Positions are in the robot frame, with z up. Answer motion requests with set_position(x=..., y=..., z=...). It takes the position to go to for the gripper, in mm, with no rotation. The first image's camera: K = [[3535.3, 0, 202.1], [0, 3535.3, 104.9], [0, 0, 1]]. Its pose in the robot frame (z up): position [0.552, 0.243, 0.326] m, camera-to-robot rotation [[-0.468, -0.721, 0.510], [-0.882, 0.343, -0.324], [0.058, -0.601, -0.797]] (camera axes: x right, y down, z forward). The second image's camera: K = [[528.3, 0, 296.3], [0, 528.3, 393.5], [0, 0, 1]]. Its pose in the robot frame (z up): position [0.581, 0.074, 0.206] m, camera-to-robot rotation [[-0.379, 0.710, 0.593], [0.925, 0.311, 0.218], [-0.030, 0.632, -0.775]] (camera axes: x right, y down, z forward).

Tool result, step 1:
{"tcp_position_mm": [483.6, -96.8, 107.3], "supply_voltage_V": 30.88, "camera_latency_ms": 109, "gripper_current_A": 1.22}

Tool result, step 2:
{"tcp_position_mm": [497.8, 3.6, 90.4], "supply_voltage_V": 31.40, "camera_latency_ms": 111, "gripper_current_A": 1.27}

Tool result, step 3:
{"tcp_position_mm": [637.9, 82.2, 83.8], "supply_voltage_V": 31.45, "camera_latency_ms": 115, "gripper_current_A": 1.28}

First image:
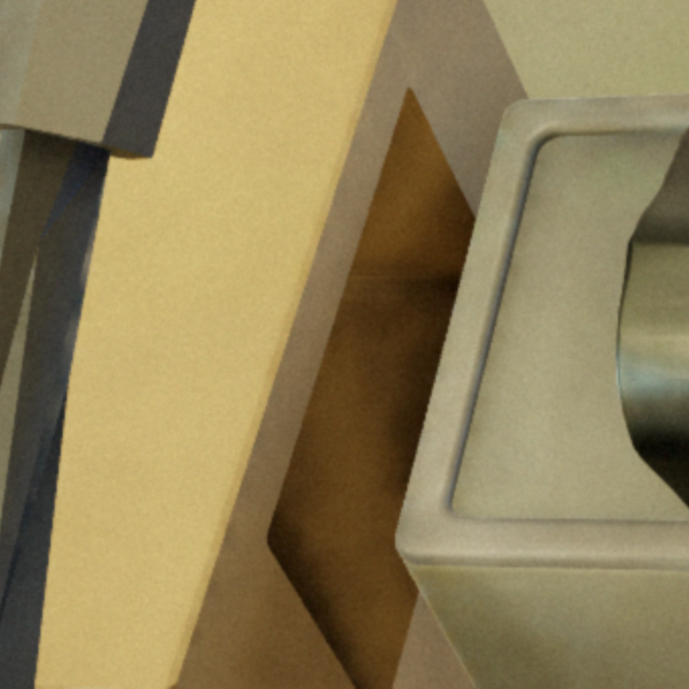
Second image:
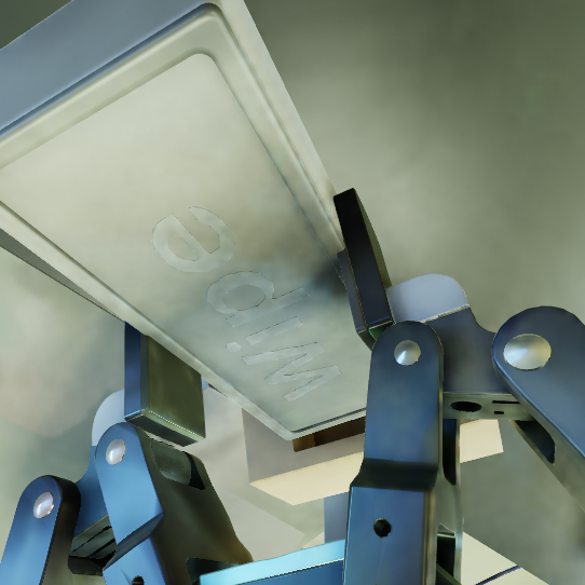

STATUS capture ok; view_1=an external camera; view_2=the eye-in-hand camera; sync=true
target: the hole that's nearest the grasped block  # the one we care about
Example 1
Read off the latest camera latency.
115 ms

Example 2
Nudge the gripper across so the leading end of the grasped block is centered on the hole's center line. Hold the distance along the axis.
set_position(x=638.1, y=82.3, z=84.3)
